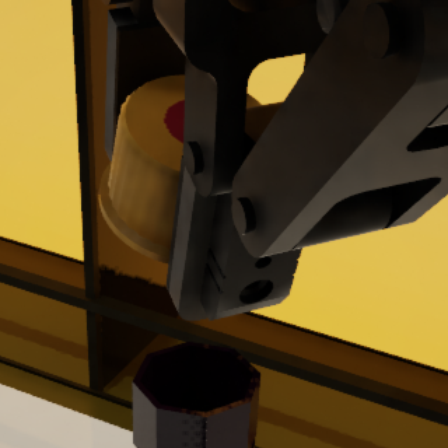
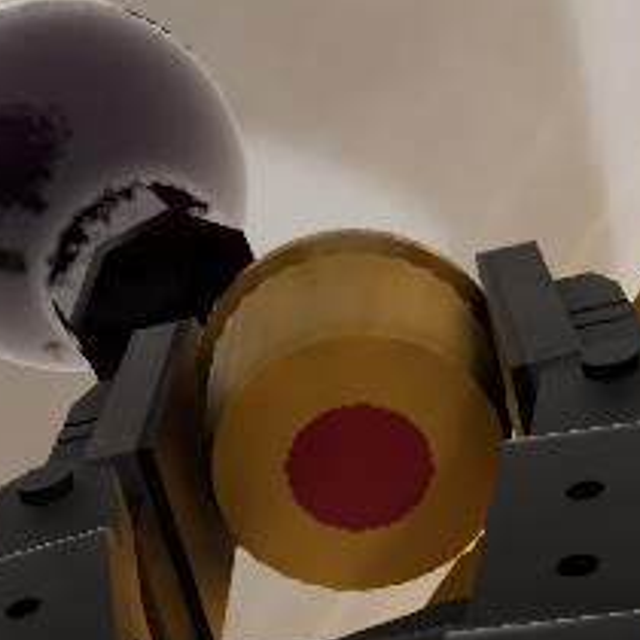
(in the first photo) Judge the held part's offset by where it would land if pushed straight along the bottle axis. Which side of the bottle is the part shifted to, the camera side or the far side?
The far side, 11.0 mm.
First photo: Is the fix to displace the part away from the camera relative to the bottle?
No
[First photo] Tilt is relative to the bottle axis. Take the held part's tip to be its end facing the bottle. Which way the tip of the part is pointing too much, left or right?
It points too much to the left.
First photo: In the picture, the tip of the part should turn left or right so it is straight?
right
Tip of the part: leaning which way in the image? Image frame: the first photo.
Left
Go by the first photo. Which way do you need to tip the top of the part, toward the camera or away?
away
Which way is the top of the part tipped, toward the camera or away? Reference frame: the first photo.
toward
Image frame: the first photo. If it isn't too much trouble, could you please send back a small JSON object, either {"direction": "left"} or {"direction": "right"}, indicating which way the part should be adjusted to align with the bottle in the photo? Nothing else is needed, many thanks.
{"direction": "right"}
